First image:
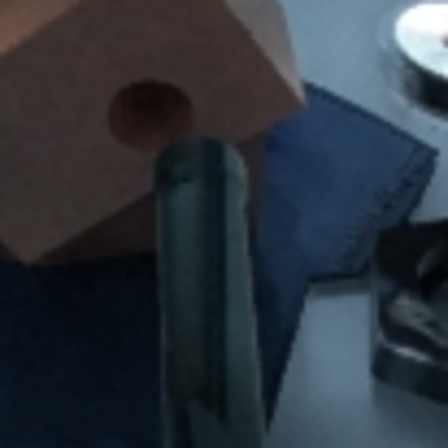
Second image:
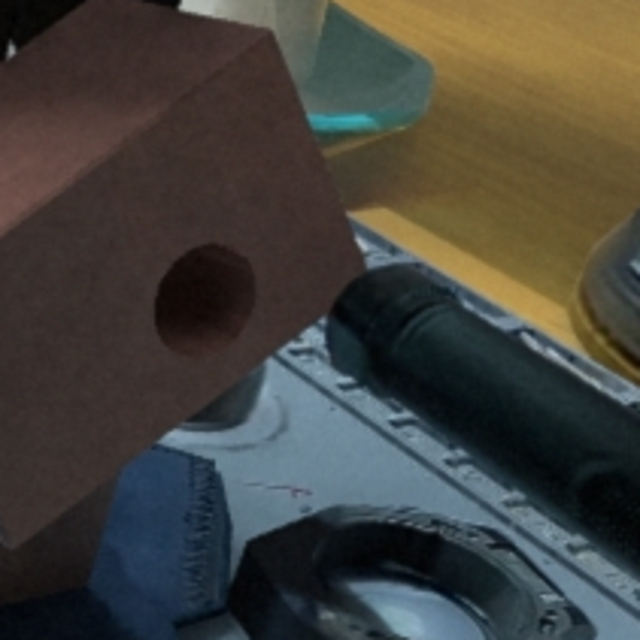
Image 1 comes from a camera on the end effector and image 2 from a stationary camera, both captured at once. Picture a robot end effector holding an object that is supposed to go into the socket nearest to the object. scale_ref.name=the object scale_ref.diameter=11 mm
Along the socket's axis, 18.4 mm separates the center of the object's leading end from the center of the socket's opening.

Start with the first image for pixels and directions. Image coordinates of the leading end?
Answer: [197, 165]
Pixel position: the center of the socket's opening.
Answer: [151, 116]
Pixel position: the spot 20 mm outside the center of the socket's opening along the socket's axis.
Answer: [154, 195]
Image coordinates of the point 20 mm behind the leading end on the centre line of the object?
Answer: [205, 276]
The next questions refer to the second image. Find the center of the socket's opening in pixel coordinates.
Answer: [205, 301]
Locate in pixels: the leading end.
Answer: [371, 315]
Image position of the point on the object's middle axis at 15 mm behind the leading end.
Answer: [480, 388]
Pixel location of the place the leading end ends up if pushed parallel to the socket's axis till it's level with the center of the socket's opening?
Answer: [255, 265]
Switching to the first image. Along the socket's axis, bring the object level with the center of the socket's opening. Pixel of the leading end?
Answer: [191, 95]
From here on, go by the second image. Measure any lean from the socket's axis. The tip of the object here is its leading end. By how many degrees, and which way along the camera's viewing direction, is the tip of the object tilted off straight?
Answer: 3° toward the camera
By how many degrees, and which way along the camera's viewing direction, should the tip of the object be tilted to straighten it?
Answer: 3° away from the camera
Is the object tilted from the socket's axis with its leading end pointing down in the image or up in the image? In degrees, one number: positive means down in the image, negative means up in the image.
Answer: -7
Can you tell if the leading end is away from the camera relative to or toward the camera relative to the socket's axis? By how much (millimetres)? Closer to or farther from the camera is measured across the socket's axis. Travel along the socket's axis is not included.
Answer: 3.6 mm away
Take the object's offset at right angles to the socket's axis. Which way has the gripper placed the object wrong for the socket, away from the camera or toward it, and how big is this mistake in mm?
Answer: Away from the camera, 3.6 mm.
